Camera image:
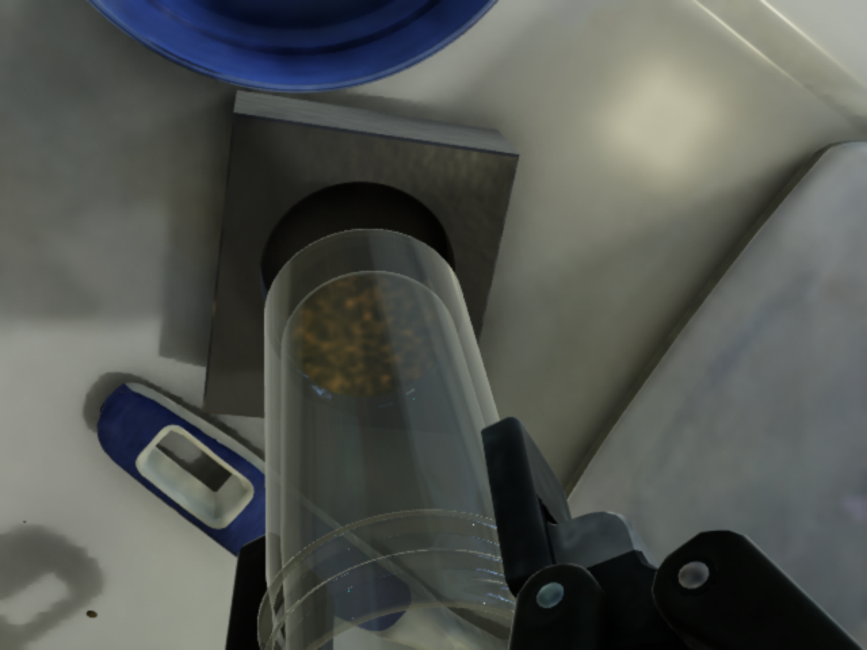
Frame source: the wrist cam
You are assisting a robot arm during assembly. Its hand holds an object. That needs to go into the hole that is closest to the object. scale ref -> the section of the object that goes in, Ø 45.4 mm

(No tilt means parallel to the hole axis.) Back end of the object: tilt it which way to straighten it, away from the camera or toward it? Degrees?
Toward the camera, 11.2°
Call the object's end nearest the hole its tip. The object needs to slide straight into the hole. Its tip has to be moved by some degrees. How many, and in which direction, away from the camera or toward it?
11.2 degrees, away from the camera.
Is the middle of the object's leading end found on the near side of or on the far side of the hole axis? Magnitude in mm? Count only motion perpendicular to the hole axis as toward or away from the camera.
2.5 mm to the far side
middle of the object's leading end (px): (364, 310)
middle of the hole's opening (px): (358, 276)
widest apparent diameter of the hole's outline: 196 px
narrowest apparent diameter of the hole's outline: 181 px
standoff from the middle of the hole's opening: 15.2 mm
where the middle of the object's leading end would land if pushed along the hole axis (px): (359, 286)
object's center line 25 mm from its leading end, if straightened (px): (374, 357)
